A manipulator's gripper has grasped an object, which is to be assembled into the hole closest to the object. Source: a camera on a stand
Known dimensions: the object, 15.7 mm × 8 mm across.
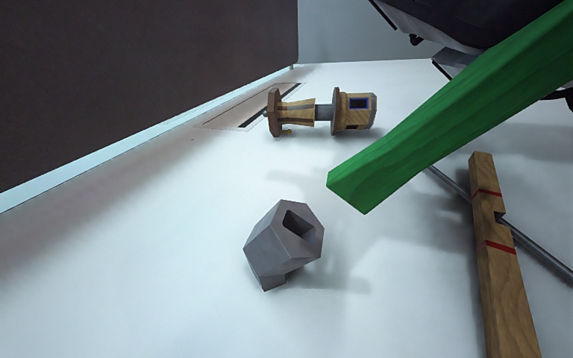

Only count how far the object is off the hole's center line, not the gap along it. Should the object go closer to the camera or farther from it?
Farther

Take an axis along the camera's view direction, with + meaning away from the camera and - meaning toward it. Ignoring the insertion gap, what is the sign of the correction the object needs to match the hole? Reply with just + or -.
+

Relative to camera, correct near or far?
Far
